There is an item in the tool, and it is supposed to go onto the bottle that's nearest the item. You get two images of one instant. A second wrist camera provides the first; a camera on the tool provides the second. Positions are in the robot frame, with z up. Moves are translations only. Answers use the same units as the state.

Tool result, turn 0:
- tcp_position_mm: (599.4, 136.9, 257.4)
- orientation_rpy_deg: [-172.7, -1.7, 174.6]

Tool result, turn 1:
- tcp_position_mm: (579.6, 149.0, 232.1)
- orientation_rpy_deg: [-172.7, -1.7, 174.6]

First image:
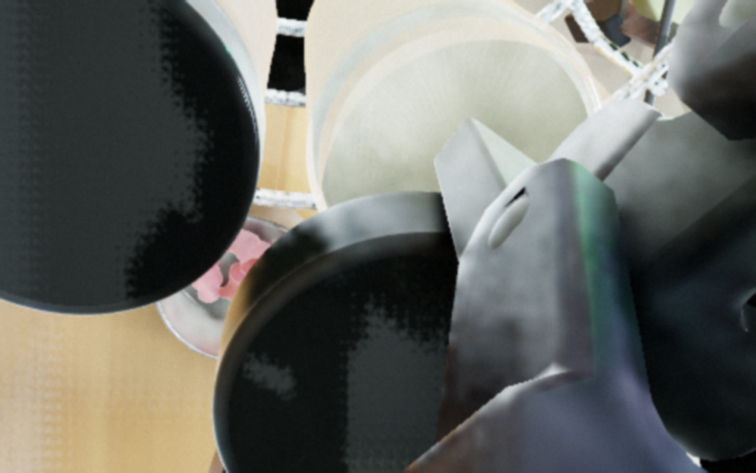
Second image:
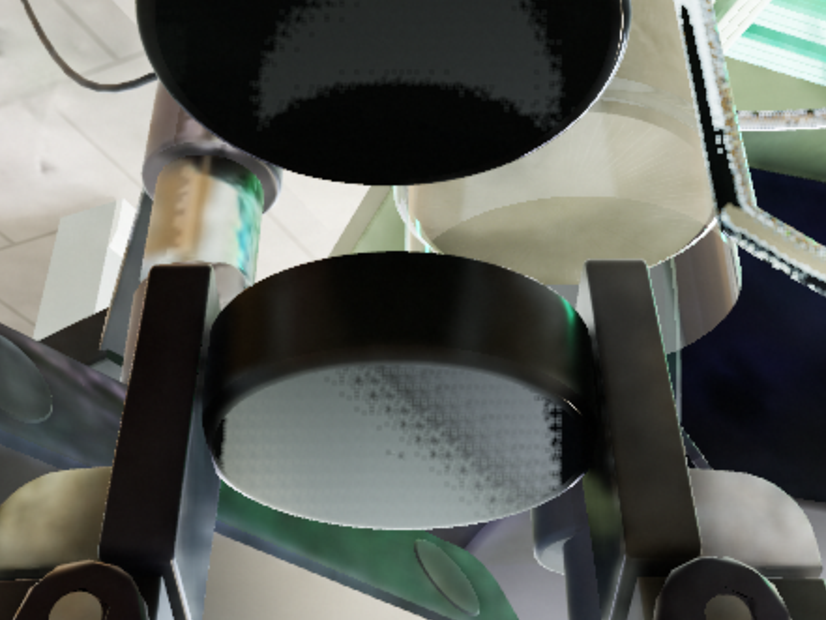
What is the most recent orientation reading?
[-172.7, -1.7, 174.6]
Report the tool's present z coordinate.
232.1
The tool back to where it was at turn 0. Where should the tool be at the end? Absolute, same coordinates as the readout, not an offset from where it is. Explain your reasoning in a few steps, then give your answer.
Now at (579.6, 149.0, 232.1)
Move by (19.8, -12.1, 25.3)
x: 579.6 + 19.8 = 599.4
y: 149.0 - 12.1 = 136.9
z: 232.1 + 25.3 = 257.4
So: (599.4, 136.9, 257.4)
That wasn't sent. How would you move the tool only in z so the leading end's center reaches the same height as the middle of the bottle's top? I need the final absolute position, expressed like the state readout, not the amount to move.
(579.6, 149.0, 211.4)
